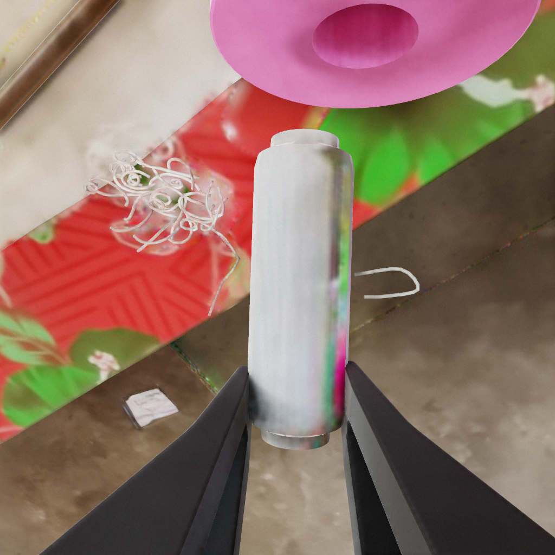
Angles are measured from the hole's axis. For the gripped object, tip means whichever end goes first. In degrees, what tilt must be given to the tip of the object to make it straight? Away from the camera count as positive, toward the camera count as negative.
+3°
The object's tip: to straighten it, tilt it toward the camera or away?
Away, by 3°.
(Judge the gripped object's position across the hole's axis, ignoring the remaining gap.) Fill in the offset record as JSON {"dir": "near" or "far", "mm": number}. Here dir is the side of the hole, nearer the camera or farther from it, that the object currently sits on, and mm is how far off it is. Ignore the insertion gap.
{"dir": "near", "mm": 2.9}
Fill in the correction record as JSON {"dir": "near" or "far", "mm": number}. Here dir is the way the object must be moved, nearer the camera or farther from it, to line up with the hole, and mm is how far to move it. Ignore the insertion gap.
{"dir": "far", "mm": 2.9}
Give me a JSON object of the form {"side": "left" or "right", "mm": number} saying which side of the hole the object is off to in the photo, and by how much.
{"side": "left", "mm": 14.8}
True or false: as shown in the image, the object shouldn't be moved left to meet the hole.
True
